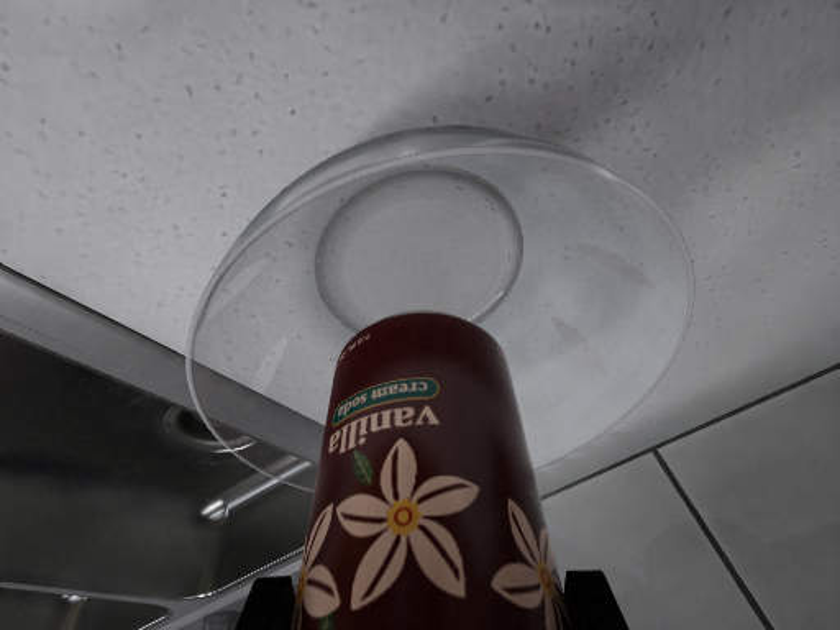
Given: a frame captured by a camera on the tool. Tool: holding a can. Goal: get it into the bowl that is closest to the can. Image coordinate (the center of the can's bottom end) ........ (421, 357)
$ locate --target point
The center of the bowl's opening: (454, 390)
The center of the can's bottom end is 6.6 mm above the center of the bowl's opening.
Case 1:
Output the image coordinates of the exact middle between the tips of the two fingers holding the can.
(428, 585)
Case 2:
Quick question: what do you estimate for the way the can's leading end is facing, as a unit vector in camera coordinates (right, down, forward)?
[-0.02, -0.67, 0.74]
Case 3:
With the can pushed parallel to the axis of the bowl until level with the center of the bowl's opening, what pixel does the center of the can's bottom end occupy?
(418, 344)
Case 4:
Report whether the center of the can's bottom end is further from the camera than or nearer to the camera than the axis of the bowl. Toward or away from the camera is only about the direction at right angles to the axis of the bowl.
Nearer
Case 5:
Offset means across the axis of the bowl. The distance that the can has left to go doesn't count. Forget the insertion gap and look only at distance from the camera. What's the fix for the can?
Move it away from the camera.
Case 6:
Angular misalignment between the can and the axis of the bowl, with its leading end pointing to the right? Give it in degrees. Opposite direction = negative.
7.7
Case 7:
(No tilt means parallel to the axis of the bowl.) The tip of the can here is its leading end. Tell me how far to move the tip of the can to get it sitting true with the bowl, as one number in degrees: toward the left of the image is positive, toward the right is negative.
7.7°
